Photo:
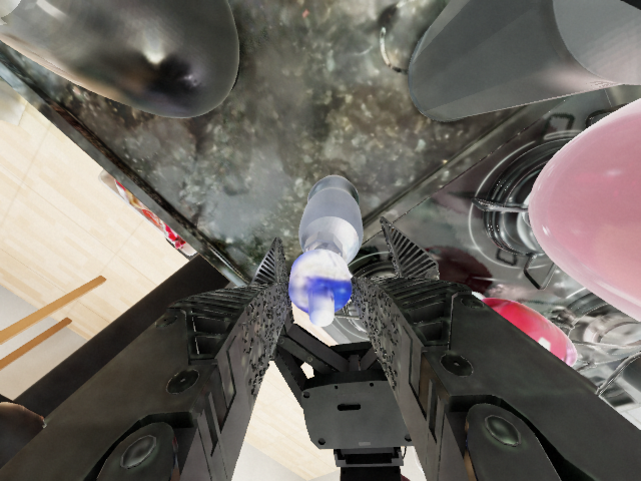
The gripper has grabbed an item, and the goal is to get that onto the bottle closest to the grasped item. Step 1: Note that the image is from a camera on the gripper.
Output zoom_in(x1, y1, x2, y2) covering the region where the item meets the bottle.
zoom_in(260, 180, 400, 320)
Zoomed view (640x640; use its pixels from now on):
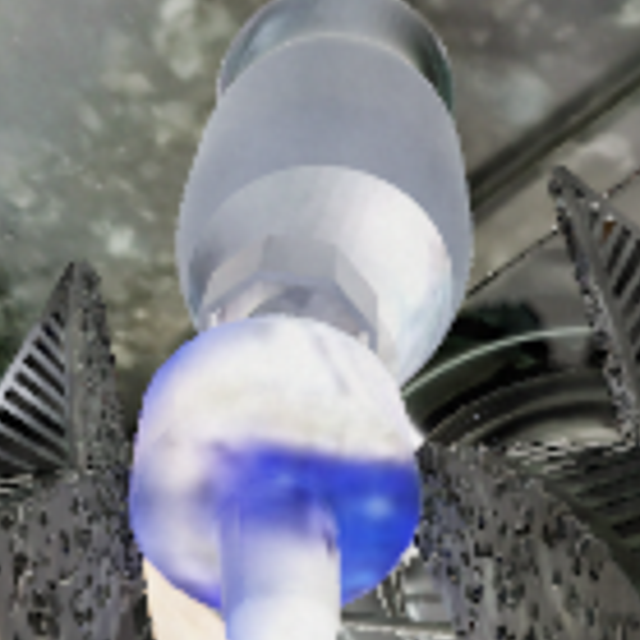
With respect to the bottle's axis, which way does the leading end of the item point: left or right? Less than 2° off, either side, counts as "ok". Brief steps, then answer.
Leading end at [272, 429]
30 mm back along its center line: [281, 625]
If it were straight, that would be at [246, 614]
The difference has a component of 36.2 px right
At about 11.52 px/mm, that's 36.2 / 11.52 = 3.1 mm
Its tail end leans asin(3.1 / 30) = 6° that way, so its leading end points left
Final answer: Left
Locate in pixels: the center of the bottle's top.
[285, 355]
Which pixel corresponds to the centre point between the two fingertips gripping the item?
[273, 453]
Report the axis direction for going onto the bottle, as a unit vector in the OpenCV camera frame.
[0.07, -0.40, 0.91]
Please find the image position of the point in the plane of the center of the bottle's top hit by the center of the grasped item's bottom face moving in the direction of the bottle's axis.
[282, 357]
